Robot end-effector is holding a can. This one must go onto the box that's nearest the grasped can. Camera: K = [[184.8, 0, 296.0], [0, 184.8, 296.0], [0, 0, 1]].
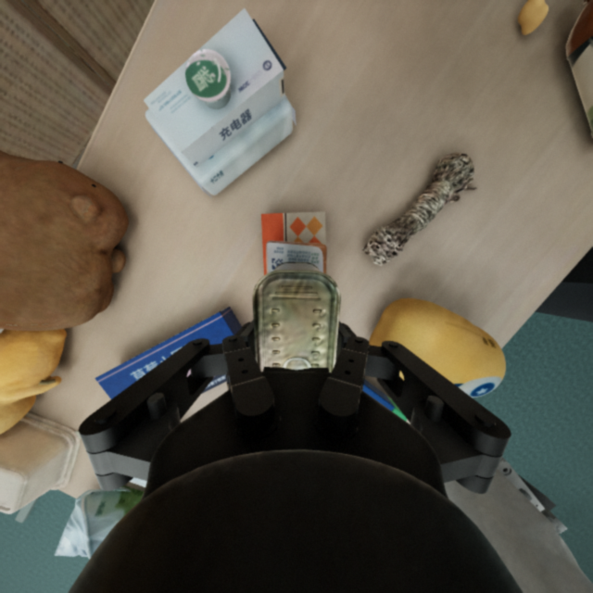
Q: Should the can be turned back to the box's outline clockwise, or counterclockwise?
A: counterclockwise

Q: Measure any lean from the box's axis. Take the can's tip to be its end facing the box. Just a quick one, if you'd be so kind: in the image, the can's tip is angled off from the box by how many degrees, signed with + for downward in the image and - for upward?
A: -7.3°

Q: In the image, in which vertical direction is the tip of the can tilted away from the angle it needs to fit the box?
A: Up
